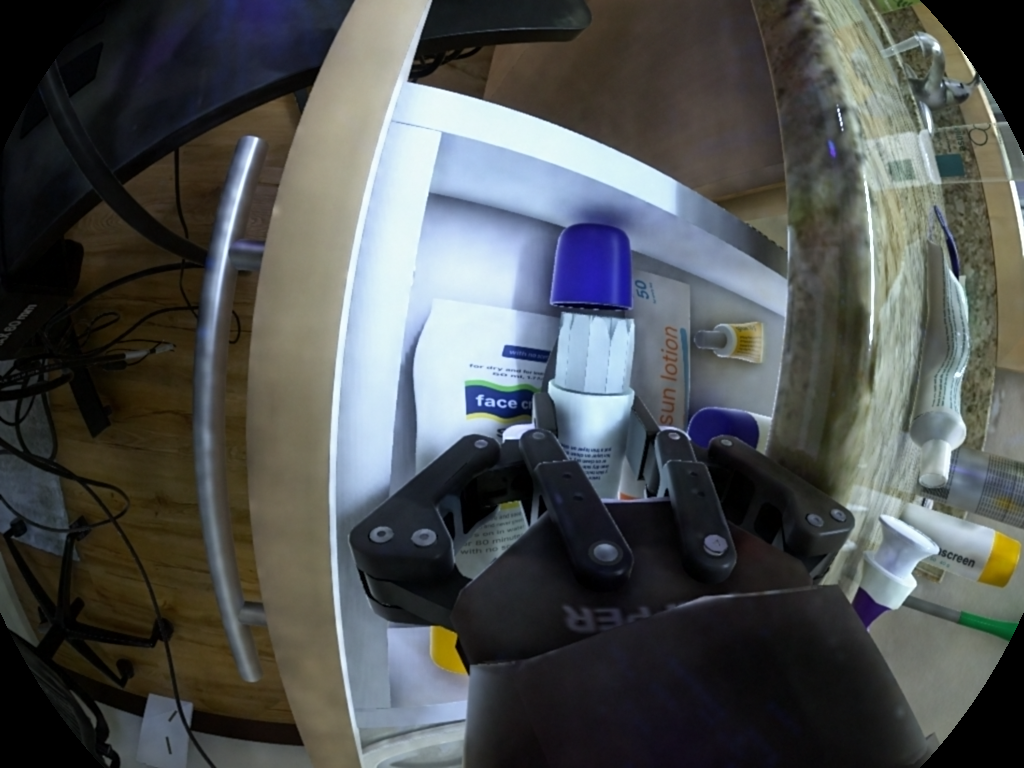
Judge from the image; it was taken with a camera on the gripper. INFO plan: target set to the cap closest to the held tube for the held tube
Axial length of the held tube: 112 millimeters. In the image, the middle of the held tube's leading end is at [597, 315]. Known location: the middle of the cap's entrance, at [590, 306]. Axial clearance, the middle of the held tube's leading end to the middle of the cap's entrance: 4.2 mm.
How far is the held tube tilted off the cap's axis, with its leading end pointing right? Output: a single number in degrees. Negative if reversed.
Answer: +1

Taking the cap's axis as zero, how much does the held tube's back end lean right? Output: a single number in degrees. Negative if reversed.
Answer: -1

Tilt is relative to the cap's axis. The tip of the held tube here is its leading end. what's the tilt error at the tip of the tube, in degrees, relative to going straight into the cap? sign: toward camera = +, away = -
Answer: +4°

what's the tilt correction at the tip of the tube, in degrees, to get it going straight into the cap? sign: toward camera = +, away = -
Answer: -4°

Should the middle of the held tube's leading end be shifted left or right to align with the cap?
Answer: left

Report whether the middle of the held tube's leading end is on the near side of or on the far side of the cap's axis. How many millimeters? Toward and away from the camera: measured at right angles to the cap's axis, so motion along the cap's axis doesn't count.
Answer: Unclear from this view: probably between 14 mm to the near side and 12 mm to the far side. A closer look or another angle would help.

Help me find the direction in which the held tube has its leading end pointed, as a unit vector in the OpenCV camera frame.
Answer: [0.06, -0.97, -0.21]

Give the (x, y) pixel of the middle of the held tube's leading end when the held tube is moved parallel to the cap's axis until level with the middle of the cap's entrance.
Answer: [597, 305]
